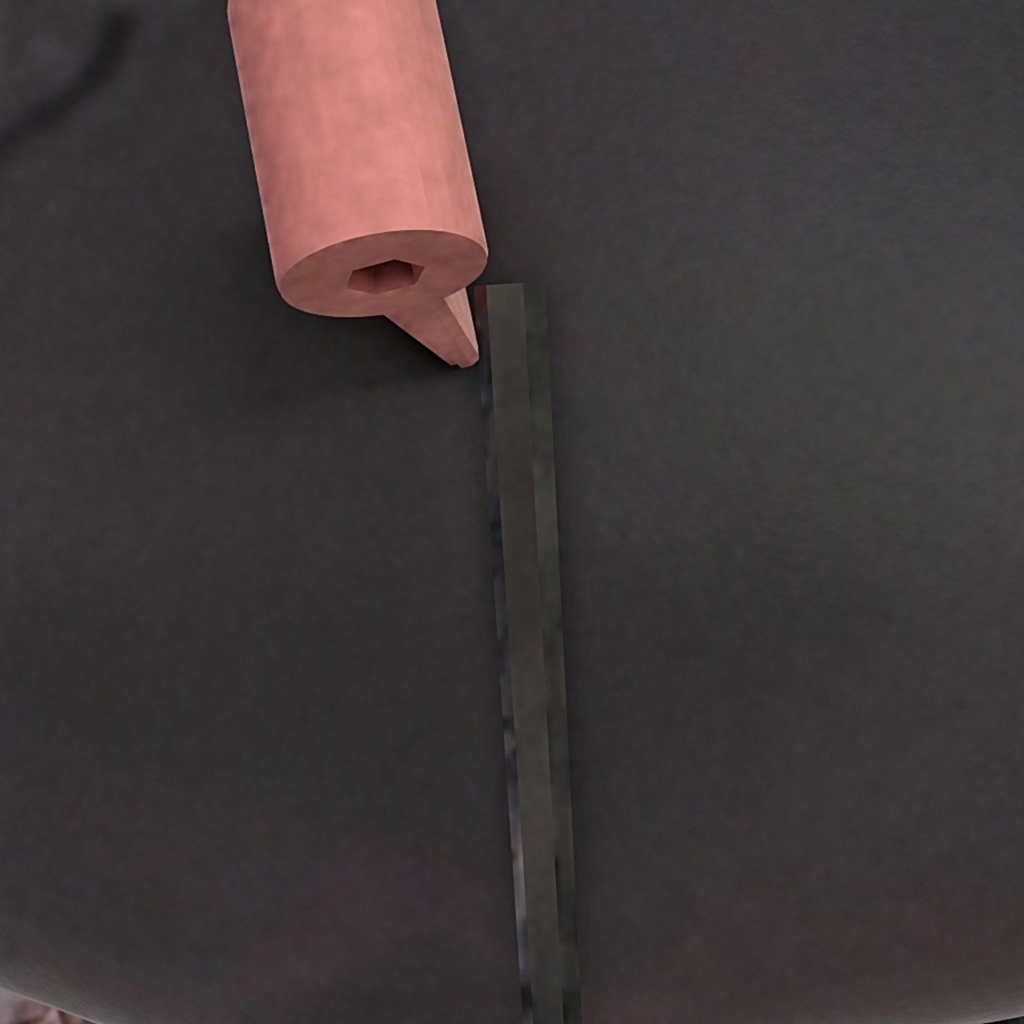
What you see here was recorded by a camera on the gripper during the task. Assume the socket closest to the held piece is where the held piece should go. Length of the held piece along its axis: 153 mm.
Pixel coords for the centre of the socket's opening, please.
x=385, y=277
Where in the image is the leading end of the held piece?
x=509, y=284
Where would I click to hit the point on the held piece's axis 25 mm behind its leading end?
x=526, y=594
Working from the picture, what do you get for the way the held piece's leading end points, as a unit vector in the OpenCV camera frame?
[-0.06, -0.97, -0.23]
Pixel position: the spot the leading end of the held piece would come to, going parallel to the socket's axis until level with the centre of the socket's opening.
x=500, y=244
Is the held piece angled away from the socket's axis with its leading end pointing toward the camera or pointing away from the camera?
Toward
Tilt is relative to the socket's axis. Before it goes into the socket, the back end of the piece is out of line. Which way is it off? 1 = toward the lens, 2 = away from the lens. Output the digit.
2
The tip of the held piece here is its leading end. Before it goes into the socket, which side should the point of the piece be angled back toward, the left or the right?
It should be angled back toward the left.
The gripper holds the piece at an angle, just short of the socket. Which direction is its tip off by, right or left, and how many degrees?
Right, 7.7 degrees
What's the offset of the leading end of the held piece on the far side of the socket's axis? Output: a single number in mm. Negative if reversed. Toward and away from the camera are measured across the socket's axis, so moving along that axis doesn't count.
-2
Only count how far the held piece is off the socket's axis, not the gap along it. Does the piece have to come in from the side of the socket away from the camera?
No
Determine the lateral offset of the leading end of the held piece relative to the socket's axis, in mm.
10
